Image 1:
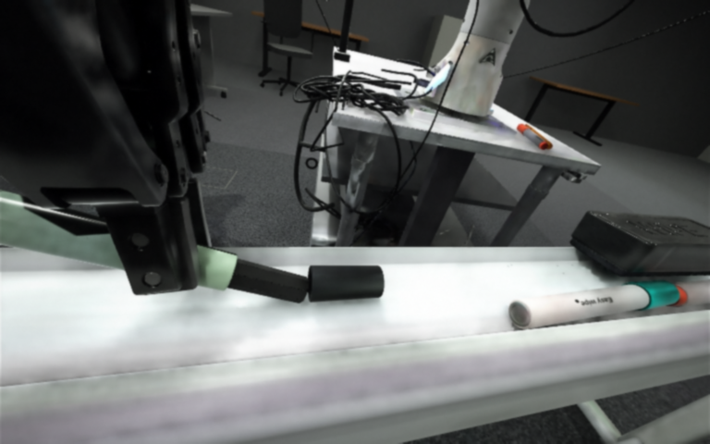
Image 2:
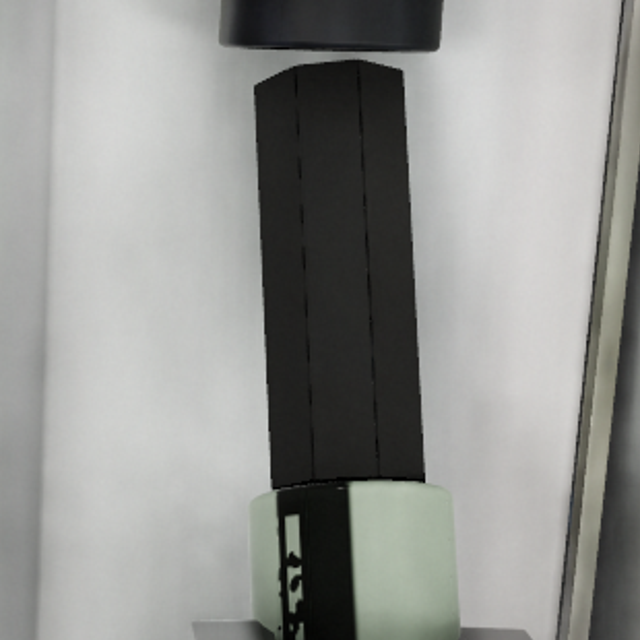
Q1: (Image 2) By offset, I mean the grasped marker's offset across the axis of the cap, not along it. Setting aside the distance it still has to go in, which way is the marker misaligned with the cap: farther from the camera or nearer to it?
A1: Farther
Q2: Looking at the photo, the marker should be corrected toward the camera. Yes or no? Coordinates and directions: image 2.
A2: Yes
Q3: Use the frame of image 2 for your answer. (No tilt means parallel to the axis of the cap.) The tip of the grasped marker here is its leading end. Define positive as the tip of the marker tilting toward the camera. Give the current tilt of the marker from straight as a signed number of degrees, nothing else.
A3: -21
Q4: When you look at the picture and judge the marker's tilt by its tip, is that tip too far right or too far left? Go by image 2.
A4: The tip is too far left.
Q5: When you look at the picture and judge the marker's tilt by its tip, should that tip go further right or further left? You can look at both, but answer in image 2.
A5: The tip should go further right.
